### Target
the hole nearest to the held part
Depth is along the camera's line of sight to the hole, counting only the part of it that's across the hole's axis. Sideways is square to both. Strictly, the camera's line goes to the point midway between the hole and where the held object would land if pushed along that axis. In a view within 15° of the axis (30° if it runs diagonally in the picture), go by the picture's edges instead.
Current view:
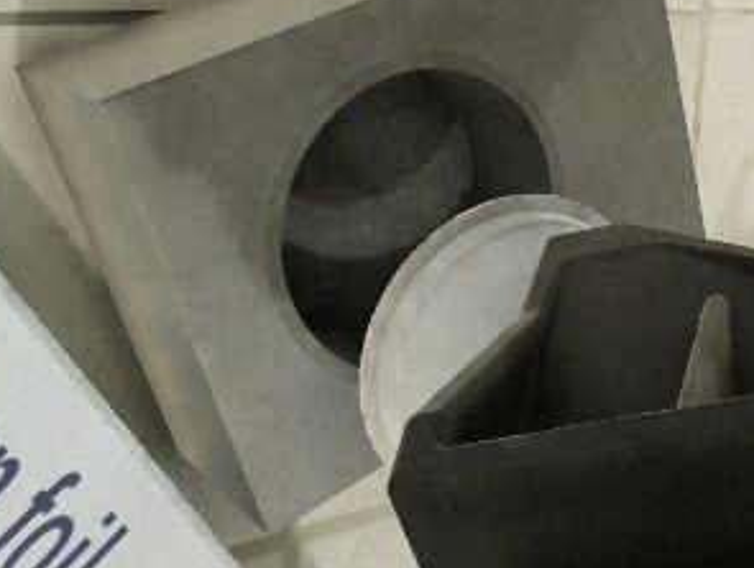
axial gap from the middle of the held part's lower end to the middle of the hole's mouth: 37 mm

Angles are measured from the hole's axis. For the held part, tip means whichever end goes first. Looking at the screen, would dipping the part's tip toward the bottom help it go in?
Yes

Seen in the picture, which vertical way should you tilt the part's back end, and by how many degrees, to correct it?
Up, 4°
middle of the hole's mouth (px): [427, 224]

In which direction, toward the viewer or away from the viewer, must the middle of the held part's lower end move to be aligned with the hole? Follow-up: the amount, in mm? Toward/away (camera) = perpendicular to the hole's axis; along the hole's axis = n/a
away, 1 mm
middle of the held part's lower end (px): [512, 353]

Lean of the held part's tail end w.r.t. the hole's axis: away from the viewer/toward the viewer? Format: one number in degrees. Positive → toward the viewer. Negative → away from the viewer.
4

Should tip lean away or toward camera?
toward
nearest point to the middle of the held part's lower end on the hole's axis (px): [552, 276]
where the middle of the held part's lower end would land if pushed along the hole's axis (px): [391, 291]
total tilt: 6°
